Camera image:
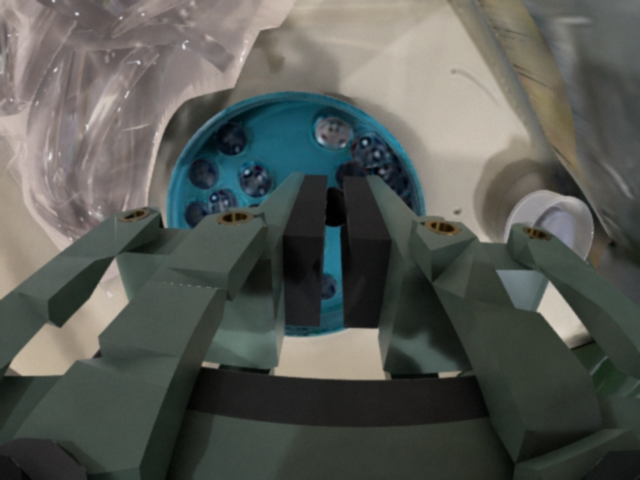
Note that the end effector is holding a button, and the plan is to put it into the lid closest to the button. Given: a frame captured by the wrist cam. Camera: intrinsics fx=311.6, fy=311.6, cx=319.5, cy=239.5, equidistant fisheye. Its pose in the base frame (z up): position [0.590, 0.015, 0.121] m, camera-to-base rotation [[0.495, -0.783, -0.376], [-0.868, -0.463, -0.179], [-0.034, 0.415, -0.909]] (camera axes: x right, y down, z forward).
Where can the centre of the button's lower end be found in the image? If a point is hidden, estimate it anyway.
(334, 206)
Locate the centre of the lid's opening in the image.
(290, 233)
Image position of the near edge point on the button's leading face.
(337, 187)
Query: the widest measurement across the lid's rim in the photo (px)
254
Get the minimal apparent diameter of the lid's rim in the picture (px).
235
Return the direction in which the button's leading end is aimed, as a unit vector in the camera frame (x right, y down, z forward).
[0.03, -0.24, 0.97]
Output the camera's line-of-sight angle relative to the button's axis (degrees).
8
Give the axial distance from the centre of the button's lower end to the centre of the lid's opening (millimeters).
3.9
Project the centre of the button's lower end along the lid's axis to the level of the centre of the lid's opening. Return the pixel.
(333, 203)
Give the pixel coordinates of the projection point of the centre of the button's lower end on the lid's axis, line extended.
(288, 238)
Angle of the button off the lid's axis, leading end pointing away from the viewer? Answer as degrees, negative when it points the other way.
11
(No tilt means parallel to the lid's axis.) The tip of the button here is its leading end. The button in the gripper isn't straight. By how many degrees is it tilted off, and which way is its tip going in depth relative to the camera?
11°, tip away from the camera
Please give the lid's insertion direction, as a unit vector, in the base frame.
[0.00, 0.00, -1.00]
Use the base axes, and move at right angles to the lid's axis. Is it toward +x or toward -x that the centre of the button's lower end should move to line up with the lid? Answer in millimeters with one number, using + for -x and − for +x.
18.5
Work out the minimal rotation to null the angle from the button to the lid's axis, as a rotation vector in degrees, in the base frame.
[5, -9, 0]
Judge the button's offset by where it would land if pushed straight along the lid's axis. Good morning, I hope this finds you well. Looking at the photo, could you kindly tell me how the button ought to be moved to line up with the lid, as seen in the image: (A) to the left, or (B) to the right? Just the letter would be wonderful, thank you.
A
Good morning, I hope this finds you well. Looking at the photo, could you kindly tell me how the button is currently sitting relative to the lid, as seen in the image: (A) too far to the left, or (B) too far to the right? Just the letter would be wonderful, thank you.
B
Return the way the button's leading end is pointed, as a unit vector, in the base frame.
[-0.16, -0.09, -0.98]
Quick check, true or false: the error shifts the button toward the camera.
True
